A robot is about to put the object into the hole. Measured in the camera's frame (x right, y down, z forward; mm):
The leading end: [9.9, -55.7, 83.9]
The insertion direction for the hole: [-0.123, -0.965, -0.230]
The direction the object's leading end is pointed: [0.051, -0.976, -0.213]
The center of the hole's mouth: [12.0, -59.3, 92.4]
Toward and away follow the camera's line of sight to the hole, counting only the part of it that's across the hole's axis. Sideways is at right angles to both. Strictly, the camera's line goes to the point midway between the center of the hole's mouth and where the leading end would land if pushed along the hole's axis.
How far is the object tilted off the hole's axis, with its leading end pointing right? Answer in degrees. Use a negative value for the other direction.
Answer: 10
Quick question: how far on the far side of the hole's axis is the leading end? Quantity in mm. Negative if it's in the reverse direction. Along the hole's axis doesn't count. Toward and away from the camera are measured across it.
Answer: -9.3
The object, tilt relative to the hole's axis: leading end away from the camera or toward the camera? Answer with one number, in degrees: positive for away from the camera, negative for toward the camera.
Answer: 3
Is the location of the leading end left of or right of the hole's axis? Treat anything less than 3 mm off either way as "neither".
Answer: neither
